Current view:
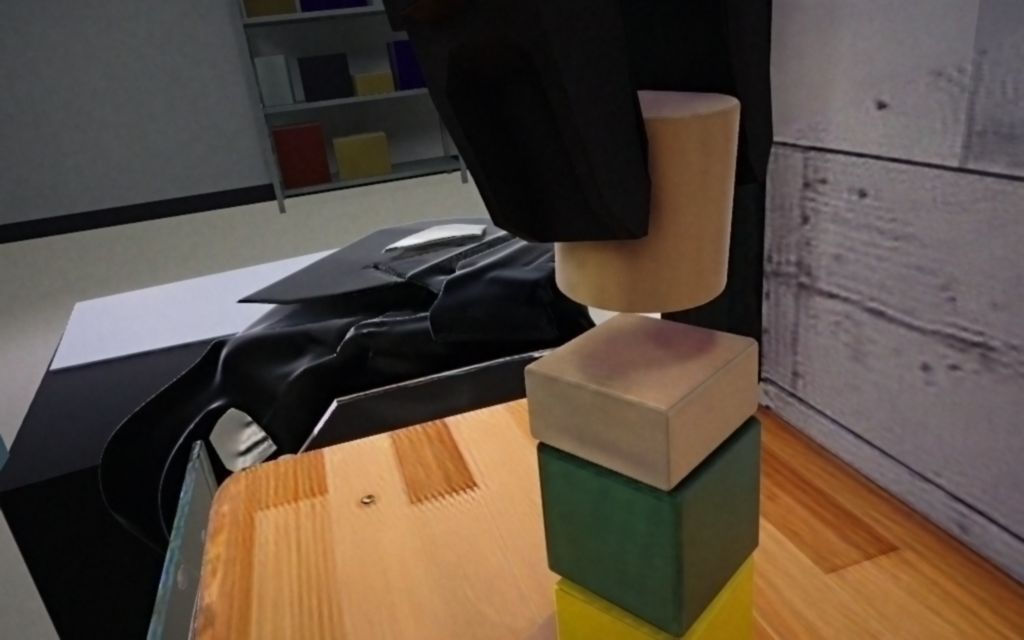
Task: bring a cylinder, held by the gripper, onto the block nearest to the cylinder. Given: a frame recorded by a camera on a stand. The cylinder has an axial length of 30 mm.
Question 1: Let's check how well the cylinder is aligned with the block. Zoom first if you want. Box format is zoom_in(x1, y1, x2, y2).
zoom_in(390, 40, 850, 500)
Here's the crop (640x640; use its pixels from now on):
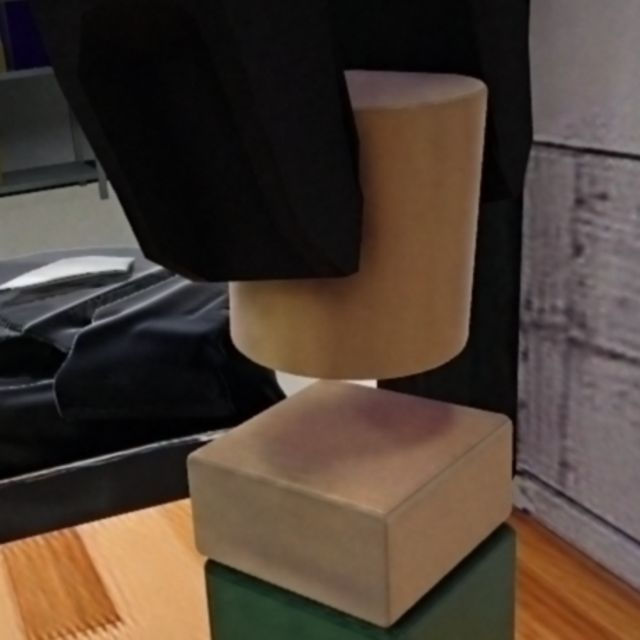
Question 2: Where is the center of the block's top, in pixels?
(348, 433)
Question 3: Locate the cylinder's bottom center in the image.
(346, 335)
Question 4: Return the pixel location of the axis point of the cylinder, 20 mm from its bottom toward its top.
(350, 175)
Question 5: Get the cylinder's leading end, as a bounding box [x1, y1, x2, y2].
[230, 296, 467, 382]
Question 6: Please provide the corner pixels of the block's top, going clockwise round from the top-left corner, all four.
(181, 452), (320, 374), (516, 414), (387, 515)
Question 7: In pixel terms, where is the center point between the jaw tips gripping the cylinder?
(365, 236)
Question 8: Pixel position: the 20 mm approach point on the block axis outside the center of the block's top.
(341, 277)
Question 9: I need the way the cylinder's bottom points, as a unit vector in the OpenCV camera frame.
[0.05, 0.91, 0.42]
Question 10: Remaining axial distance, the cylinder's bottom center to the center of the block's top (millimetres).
11 mm
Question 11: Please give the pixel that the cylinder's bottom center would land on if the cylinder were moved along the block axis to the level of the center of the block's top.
(350, 415)
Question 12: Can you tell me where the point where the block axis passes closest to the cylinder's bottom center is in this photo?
(344, 349)
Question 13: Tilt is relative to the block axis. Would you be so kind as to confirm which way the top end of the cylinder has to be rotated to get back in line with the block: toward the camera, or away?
Away
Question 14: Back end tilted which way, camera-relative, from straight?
Toward the camera.
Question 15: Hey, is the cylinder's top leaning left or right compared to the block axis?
Right
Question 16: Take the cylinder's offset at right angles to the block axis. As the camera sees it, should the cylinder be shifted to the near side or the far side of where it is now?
the near side
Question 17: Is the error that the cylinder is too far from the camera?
Yes
